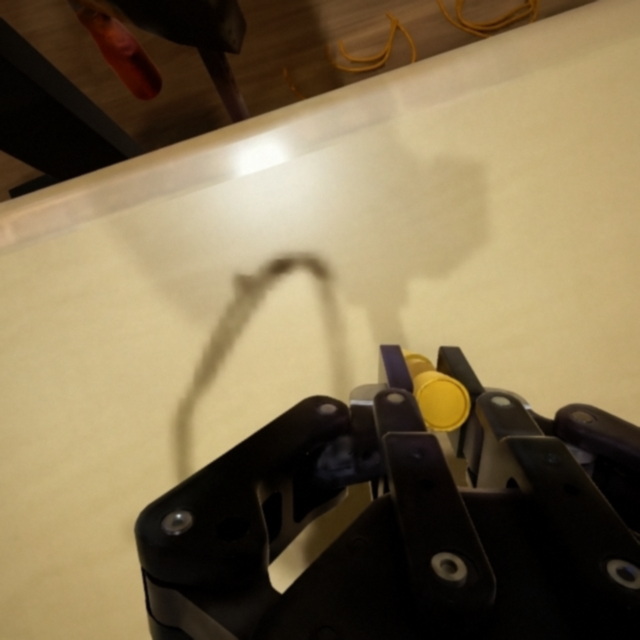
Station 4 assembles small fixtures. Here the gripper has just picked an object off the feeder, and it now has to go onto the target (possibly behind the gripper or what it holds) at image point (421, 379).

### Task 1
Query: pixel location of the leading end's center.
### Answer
[431, 396]
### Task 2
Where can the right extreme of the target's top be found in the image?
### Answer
[439, 379]
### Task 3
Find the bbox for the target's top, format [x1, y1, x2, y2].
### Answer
[403, 361, 439, 396]
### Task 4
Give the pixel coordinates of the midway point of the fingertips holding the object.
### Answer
[416, 370]
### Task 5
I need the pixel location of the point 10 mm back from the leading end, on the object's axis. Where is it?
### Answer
[438, 401]
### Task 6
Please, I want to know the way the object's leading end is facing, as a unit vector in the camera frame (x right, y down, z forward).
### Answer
[0.04, 0.02, 1.00]
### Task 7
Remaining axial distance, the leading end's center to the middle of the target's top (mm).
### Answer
Can't tell exactly from nearly end-on: probably 0 to 16 mm. A look from the side would help.
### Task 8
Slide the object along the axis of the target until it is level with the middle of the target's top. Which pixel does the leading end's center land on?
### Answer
[425, 391]
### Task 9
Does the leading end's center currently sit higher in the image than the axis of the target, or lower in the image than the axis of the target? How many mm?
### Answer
4.1 mm lower
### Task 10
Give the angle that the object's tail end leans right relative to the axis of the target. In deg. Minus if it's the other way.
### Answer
0
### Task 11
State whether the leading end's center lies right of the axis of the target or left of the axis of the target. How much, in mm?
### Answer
1.2 mm right
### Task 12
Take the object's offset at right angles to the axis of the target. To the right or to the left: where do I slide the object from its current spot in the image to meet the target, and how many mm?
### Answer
To the left, 1.2 mm
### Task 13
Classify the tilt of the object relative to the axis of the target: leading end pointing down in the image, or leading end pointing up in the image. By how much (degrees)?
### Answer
0 degrees
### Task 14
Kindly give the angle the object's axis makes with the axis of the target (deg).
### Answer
0
